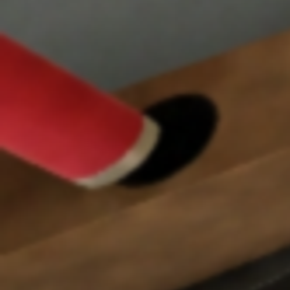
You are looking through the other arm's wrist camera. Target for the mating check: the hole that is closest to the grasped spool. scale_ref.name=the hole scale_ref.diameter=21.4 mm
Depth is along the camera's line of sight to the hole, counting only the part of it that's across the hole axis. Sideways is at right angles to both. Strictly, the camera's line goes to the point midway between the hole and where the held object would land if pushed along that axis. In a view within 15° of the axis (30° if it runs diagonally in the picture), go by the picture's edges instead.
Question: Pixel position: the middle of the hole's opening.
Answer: (163, 139)

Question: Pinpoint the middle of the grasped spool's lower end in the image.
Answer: (121, 154)

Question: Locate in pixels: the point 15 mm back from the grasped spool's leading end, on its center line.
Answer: (65, 124)

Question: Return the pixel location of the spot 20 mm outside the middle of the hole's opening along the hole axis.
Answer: (99, 107)

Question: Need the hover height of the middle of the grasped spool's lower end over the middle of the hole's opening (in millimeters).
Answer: 4.5

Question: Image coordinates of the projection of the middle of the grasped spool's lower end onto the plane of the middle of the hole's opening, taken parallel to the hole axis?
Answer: (135, 160)

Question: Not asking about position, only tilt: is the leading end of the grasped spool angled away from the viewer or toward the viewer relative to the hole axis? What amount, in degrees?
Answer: 12° toward

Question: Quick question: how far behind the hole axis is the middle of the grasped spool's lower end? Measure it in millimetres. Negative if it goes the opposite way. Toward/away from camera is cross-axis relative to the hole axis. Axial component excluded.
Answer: 1.3

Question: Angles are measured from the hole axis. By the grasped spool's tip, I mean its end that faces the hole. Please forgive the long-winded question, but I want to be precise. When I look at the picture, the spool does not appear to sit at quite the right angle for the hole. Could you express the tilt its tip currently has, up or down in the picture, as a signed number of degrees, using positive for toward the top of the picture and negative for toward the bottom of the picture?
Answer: -2°

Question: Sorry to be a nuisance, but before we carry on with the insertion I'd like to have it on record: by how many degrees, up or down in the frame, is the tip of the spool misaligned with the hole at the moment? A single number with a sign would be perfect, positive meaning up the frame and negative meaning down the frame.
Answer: -2°

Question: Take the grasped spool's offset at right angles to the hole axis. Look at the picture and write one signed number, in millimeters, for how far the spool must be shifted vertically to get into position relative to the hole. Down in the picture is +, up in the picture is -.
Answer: -6.2 mm

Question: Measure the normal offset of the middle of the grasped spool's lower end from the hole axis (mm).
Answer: 6.4

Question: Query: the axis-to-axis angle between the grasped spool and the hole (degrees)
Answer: 12
